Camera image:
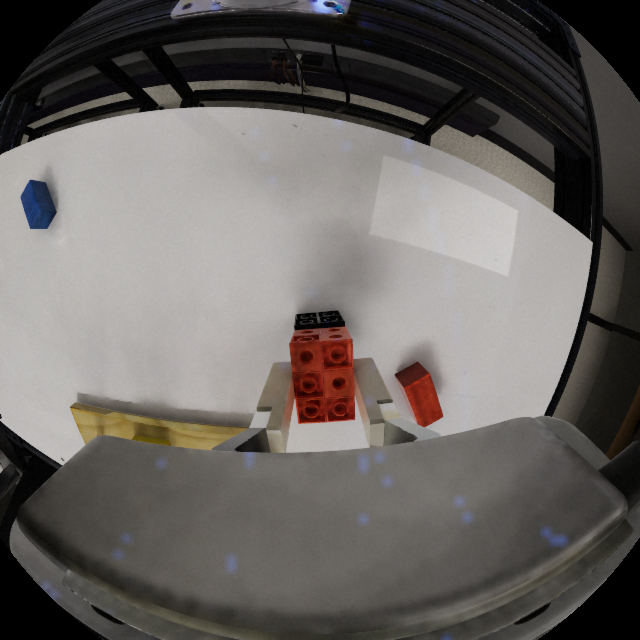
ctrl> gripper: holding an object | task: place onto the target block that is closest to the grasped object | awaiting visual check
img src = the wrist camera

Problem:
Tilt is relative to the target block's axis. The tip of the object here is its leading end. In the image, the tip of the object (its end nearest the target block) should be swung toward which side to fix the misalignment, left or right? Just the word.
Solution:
left
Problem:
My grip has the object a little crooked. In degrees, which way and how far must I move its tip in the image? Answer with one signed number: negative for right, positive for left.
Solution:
3°
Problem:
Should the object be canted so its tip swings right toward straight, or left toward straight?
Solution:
Left
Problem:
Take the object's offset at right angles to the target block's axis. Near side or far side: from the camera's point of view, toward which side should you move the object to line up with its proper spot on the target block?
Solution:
Near side
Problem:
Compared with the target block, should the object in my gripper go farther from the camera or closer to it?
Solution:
It should go closer to the camera.
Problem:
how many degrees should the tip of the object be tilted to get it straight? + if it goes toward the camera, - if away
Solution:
+5°
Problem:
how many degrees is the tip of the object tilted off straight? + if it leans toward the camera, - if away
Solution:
-5°
